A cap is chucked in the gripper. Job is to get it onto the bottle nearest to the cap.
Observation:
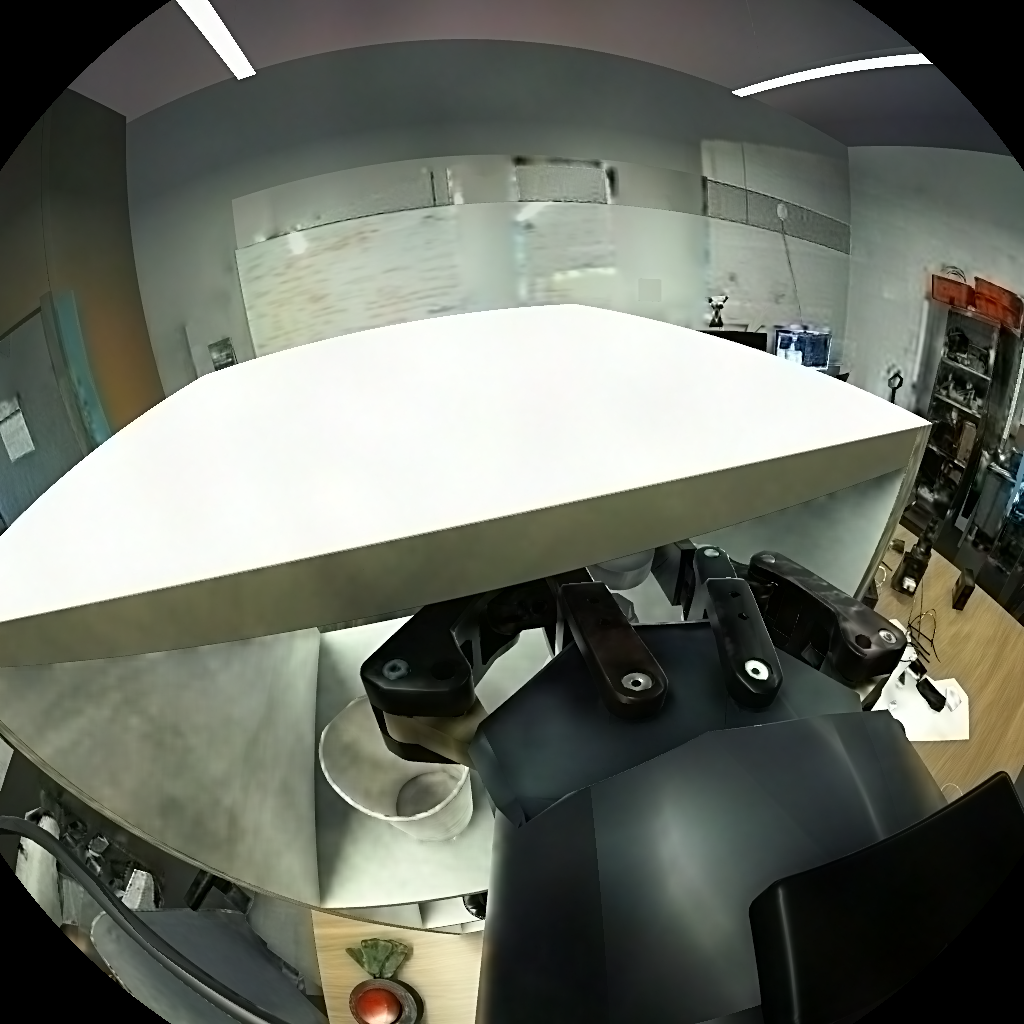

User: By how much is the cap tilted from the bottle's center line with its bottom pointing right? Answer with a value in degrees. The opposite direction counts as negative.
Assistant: -3

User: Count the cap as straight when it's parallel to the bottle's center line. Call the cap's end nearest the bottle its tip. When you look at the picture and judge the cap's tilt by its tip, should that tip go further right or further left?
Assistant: The tip should go further right.

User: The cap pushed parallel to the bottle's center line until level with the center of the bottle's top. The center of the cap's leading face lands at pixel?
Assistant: (611, 603)

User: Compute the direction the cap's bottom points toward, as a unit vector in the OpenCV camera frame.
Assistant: [0.07, 0.73, 0.68]

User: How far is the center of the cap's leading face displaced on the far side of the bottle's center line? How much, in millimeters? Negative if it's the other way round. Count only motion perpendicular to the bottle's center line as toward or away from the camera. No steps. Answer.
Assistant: 4.5

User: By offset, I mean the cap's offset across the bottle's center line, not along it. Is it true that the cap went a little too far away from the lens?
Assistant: Yes

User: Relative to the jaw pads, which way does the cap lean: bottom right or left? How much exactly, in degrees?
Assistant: Unclear from this view: somewhere between 15° left and 34° right. A closer look or another angle would help.

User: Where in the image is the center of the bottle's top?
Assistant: (609, 610)

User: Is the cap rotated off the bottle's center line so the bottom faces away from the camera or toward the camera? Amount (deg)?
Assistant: Away, 10°

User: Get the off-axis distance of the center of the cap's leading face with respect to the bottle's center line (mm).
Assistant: 4.5 mm
